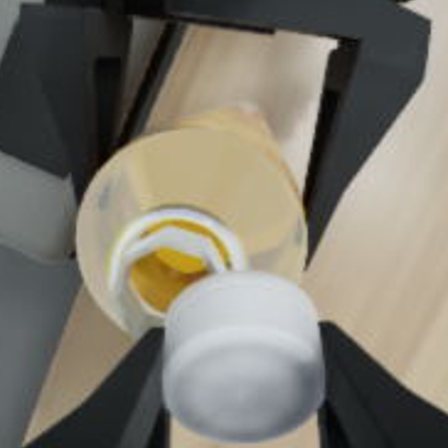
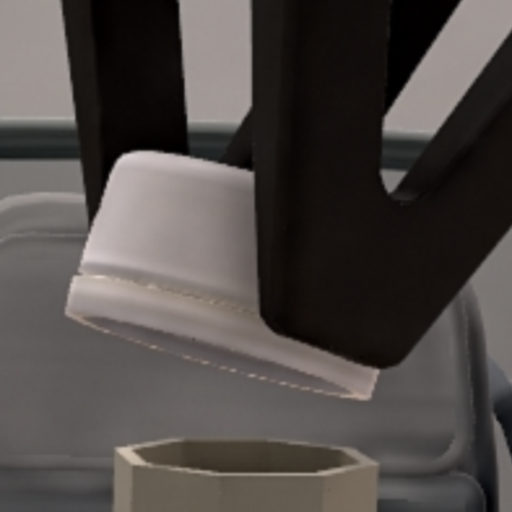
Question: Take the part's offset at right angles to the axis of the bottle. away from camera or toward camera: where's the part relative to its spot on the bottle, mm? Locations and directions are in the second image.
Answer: away from camera, 15.3 mm

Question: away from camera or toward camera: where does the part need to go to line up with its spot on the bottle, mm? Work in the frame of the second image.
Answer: toward camera, 15.3 mm

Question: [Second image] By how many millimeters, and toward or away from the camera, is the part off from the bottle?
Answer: 15.3 mm away from the camera.

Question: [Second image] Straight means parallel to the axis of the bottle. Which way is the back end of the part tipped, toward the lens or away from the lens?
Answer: Away from the lens

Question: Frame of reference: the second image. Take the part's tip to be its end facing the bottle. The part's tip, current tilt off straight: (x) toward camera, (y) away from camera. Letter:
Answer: x

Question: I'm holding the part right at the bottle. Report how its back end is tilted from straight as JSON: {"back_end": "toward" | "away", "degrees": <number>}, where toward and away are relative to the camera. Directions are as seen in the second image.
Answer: {"back_end": "away", "degrees": 11}

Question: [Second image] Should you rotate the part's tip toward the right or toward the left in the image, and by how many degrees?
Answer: Toward the right, 14°

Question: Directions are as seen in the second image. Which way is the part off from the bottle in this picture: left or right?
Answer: left

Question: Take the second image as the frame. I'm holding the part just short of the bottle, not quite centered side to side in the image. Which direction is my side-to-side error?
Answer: Leftward.

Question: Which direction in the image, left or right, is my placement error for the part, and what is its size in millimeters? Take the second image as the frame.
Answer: Left, 2.8 mm
